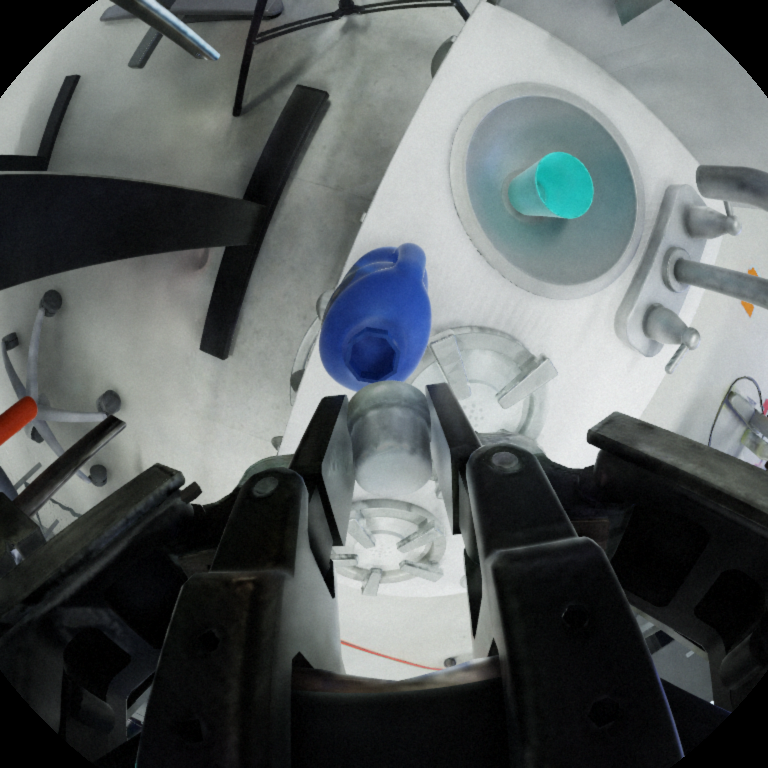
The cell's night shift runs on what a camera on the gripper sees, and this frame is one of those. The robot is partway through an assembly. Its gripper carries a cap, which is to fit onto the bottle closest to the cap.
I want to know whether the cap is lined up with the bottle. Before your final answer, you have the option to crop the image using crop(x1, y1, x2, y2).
crop(250, 280, 520, 550)
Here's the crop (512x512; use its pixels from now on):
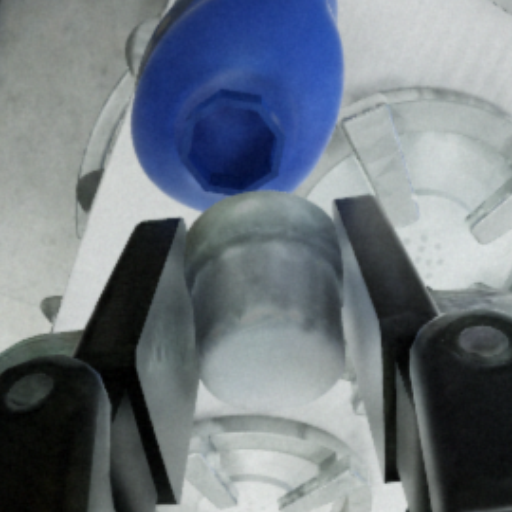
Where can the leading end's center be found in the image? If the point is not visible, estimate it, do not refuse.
(262,253)
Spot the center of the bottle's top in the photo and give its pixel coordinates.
(232,149)
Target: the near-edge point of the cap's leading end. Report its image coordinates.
(265,186)
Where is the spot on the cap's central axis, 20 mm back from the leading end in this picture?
(270,351)
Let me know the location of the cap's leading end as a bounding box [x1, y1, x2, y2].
[182, 187, 341, 310]
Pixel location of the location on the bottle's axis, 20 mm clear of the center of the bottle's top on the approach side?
(228,193)
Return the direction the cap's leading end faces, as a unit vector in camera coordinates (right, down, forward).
[-0.04, -0.56, 0.82]
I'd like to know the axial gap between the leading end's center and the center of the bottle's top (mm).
22.9 mm
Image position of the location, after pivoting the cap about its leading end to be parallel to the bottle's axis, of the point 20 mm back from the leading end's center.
(265,330)
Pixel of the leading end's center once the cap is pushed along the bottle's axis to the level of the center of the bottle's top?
(260,194)
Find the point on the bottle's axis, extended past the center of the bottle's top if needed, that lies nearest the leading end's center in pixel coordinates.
(228,201)
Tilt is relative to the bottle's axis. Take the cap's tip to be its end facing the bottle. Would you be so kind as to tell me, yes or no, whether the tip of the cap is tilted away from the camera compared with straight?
No
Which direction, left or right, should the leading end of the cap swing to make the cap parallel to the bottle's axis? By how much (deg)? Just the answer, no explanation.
right, 2.3 degrees
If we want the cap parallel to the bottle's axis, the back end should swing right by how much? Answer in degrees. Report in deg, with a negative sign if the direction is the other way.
-2.3
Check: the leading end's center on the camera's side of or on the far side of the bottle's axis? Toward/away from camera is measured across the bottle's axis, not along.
far side
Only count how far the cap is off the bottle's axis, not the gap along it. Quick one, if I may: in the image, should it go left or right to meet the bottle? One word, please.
left
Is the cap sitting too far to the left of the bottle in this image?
No
